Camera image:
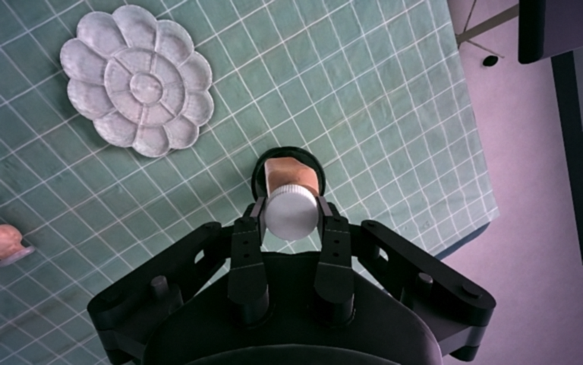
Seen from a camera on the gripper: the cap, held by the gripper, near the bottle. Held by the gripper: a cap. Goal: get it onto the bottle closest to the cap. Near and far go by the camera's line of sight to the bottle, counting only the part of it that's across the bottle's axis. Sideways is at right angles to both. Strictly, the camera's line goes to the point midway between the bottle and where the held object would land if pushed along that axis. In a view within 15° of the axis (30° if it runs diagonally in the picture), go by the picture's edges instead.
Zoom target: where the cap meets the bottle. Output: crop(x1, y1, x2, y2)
crop(220, 160, 330, 270)
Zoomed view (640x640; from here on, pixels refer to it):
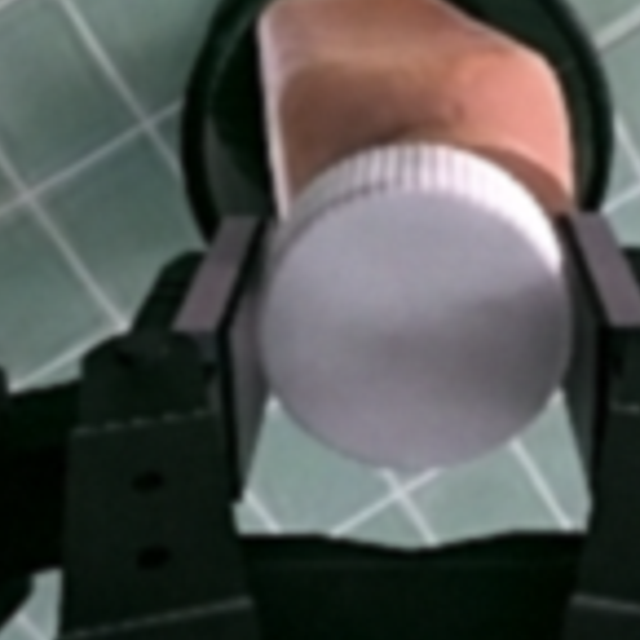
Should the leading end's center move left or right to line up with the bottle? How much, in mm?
right, 8.6 mm
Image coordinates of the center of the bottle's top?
(471, 261)
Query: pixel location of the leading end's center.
(414, 283)
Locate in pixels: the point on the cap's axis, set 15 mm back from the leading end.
(414, 333)
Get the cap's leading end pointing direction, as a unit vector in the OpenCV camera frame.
[0.00, -0.29, 0.96]
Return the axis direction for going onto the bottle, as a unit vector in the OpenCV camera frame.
[-0.16, -0.22, 0.96]
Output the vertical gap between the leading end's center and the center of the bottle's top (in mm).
6.5 mm
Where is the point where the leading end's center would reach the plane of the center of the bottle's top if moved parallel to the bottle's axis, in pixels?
(406, 267)
